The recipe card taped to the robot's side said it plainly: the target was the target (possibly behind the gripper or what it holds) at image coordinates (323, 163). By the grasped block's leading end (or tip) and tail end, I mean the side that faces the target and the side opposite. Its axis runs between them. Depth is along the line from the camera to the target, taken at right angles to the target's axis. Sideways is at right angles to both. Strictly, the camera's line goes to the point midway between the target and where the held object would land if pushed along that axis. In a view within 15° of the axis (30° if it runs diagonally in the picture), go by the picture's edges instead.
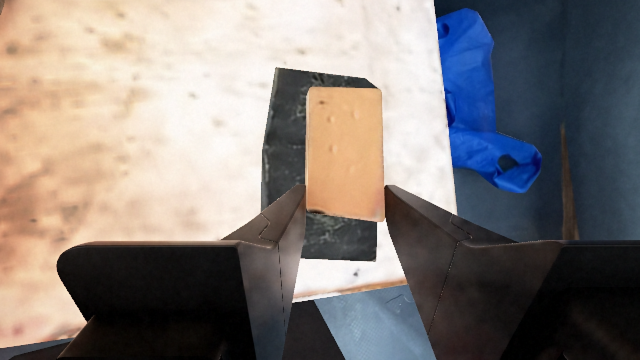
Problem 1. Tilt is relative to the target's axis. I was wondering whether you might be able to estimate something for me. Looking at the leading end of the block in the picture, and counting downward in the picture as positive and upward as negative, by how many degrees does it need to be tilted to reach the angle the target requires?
-9.0°
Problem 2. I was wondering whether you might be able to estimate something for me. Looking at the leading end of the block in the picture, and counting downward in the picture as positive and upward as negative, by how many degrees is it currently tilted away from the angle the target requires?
+9.0°
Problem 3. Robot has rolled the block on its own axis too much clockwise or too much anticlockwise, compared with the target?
anticlockwise
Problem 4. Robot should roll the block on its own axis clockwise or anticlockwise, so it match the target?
clockwise
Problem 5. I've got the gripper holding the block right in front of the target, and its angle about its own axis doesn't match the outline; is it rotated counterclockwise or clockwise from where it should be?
It's rotated 1.6° counterclockwise from where it should be.
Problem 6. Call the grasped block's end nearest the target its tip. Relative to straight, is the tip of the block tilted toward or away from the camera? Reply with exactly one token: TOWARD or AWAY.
AWAY
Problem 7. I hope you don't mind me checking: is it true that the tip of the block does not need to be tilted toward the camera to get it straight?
No
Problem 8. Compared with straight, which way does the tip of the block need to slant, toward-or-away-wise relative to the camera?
Toward the camera
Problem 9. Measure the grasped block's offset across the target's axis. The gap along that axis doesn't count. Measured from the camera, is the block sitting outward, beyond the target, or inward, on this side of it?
Outward
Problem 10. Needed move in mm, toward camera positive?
4.3 mm
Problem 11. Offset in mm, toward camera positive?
-4.3 mm
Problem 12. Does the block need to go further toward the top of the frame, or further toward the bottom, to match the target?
Further toward the bottom
